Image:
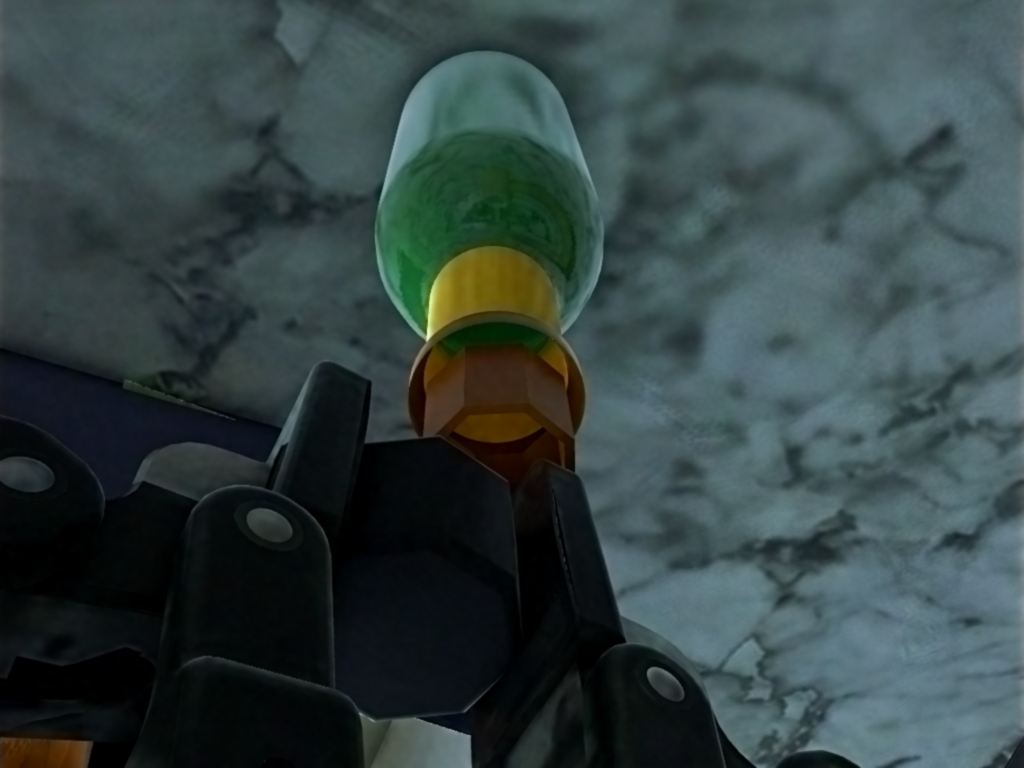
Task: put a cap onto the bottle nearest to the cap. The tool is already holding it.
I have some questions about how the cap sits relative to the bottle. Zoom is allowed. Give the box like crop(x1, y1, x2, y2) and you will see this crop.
crop(130, 158, 740, 768)
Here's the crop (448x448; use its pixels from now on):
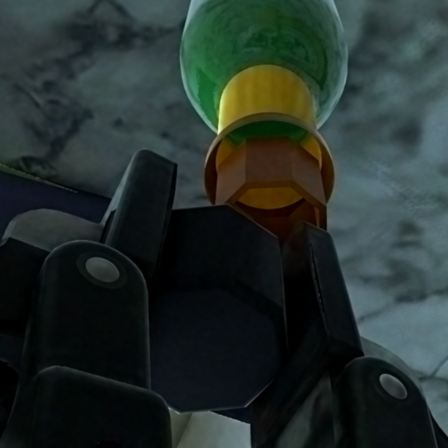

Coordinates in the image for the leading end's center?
(207, 266)

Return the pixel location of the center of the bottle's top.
(271, 229)

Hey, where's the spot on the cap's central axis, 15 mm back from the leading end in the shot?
(202, 323)

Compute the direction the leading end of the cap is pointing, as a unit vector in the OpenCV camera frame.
[-0.04, -0.46, 0.89]

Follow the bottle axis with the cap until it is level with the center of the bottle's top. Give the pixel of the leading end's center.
(210, 227)

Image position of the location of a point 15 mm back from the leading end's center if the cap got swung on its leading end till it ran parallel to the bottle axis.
(202, 324)

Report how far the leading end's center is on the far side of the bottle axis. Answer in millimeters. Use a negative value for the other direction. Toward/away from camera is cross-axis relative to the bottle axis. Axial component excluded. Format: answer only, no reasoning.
-0.3

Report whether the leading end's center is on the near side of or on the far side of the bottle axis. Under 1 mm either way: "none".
none

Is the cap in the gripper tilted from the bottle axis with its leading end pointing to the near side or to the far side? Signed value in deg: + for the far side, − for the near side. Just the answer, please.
0.9

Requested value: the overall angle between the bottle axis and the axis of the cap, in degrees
0.9
